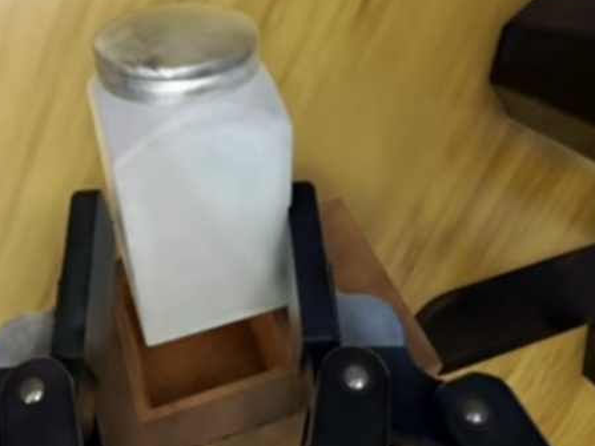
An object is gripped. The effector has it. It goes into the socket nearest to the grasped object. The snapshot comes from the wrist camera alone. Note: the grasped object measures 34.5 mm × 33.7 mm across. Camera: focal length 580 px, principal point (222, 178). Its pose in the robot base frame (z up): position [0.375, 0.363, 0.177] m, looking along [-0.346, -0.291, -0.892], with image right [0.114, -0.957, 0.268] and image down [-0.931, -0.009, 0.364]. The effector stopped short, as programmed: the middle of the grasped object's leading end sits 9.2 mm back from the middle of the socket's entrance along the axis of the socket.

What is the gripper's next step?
Swing the object's rear end 11 deg toward the viewer, pivoting on its leading end. Shift the object 1.0 mm to the left and 7.4 mm toward the viewer. Then slide it straight in.
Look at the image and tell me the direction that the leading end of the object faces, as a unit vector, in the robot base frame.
[-0.95, -0.22, -0.22]
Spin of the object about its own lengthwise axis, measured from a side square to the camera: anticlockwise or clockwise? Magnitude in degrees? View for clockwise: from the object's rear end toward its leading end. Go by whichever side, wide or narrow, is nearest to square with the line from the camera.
13 deg anticlockwise
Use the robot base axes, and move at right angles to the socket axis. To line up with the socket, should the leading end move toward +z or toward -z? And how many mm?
6.5 mm +z
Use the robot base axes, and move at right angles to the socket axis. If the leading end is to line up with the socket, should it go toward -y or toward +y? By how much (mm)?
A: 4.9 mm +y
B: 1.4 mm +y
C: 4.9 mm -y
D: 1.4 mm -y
B
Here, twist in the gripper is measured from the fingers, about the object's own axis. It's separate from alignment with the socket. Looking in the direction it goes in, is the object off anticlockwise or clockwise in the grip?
anticlockwise
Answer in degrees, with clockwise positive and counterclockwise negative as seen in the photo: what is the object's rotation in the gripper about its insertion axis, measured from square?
-17°
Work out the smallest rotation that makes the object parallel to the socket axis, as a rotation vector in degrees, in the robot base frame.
[2, -10, 2]
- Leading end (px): (199, 277)
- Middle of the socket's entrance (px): (200, 321)
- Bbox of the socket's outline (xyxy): [118, 249, 293, 410]
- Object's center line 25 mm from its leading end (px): (191, 200)
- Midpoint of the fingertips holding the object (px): (196, 204)
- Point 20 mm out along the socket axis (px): (195, 278)
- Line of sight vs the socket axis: 29 deg
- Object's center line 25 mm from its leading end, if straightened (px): (192, 214)
